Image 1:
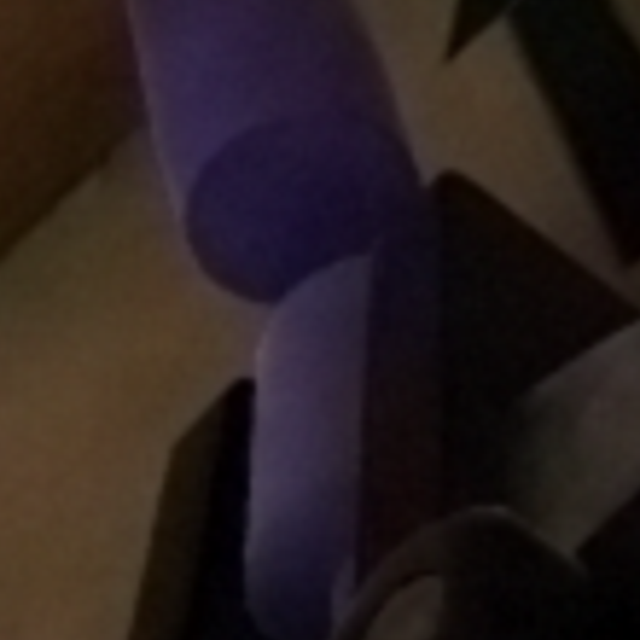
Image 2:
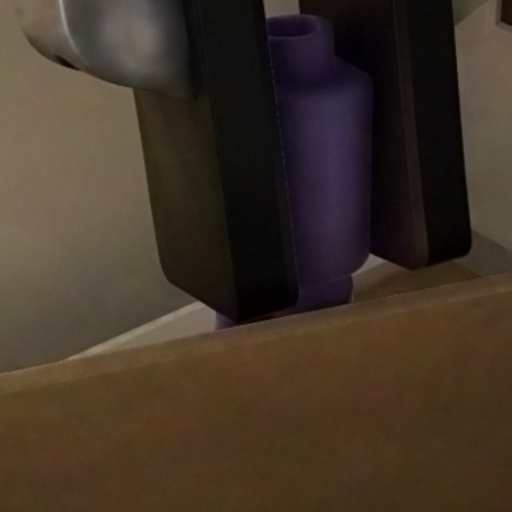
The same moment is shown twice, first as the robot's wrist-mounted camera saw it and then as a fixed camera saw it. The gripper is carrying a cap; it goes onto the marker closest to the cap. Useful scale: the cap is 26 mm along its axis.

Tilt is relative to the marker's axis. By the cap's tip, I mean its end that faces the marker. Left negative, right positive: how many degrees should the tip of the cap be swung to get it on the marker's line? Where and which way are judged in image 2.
-5°
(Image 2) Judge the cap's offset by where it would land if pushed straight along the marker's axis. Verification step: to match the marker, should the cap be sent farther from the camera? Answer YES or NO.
YES
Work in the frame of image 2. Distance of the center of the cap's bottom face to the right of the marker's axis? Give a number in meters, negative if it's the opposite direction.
0.001
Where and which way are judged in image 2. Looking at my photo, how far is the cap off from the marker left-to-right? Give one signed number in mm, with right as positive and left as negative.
+1 mm
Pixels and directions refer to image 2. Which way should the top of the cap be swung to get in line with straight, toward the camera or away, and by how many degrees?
Toward the camera, 7°
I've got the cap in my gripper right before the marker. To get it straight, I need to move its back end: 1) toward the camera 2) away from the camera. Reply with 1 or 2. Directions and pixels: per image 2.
1
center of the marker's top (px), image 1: (304,214)
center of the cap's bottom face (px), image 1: (383,352)
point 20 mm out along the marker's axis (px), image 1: (365,432)
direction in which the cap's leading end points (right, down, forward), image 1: [-0.04, -0.60, 0.80]
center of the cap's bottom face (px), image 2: (297,258)
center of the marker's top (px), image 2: (286,280)
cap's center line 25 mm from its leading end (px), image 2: (287,37)
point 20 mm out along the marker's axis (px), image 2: (291,125)
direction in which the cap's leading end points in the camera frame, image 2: [0.09, 0.86, 0.50]
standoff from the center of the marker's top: 0.007 m
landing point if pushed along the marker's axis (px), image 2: (295,314)
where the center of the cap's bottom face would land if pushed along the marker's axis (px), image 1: (361,279)
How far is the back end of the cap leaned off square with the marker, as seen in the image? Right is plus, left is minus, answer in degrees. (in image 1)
-6°
